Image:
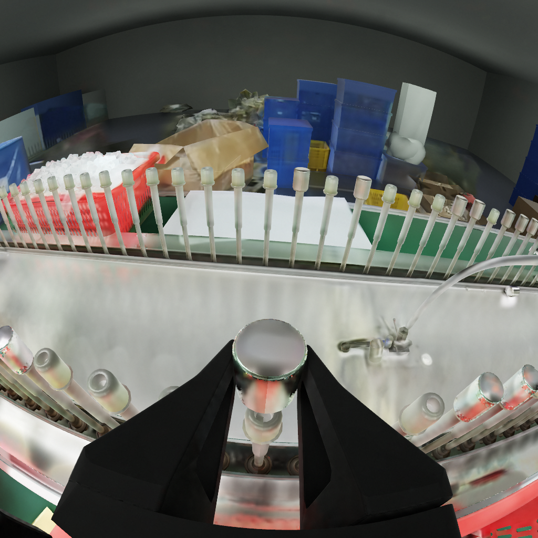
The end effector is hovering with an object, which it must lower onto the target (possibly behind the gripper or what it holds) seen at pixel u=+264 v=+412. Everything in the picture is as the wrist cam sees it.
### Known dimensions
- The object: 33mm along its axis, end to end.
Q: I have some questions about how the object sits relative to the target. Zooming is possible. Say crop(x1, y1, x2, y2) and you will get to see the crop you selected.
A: crop(210, 320, 350, 460)
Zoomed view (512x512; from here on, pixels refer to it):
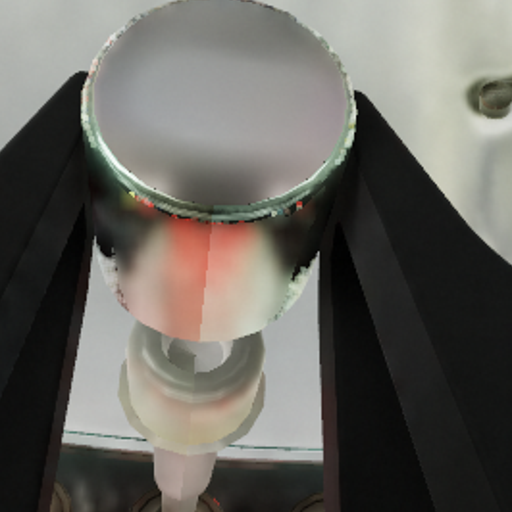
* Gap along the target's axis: 31.5 mm
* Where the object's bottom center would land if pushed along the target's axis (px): (196, 325)

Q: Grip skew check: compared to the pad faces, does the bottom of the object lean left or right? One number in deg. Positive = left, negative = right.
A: 0
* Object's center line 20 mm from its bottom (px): (214, 160)
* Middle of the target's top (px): (197, 339)

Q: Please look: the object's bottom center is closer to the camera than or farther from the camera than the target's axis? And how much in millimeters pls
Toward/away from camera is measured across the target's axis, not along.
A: 2.2 mm farther

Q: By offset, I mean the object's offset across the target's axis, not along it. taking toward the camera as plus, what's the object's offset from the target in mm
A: -2.2 mm
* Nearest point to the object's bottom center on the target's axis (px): (207, 259)

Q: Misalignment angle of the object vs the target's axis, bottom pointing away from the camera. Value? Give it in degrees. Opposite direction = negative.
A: -2

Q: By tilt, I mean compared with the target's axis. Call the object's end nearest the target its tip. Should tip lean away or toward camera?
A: away
